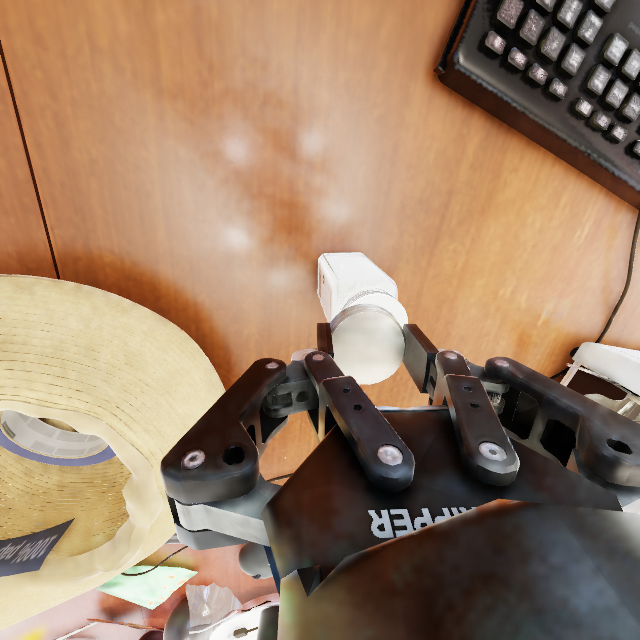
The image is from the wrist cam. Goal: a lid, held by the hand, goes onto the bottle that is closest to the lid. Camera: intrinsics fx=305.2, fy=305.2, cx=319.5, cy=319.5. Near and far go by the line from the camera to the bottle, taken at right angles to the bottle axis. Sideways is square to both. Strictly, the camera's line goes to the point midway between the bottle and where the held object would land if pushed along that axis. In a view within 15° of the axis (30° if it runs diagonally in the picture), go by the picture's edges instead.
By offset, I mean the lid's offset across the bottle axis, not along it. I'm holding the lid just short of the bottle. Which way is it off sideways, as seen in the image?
Left.

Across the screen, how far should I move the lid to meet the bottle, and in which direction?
10.1 mm to the right

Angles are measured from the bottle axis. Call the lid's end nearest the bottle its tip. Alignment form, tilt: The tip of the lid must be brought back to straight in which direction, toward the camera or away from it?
The tip must be brought back 12° toward the camera.

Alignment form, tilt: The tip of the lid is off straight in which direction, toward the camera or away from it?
The tip is off straight by 12° away from the camera.
